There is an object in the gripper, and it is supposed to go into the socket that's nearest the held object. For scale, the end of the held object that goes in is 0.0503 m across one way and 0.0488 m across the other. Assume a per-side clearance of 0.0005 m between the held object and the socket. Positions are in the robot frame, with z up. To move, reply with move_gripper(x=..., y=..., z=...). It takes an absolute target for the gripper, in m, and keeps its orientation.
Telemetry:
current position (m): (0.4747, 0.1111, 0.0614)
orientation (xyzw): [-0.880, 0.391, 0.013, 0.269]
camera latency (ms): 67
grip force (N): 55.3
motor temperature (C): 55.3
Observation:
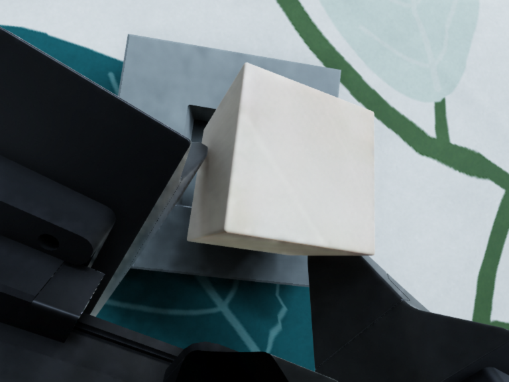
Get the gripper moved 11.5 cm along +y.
move_gripper(x=0.4747, y=0.2261, z=0.0614)
